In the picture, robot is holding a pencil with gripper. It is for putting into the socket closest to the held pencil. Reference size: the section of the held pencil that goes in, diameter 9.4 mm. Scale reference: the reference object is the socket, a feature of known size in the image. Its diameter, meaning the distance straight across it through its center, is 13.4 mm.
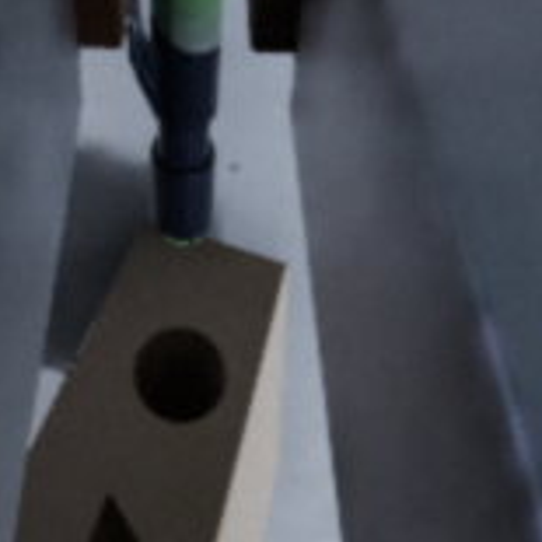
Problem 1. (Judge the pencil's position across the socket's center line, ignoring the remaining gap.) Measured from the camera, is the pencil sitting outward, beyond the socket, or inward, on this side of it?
Outward
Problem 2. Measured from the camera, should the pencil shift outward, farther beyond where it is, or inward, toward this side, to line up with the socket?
Inward
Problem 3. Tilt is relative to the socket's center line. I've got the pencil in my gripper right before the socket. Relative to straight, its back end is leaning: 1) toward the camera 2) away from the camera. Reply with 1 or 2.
1
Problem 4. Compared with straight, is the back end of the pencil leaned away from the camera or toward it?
Toward the camera
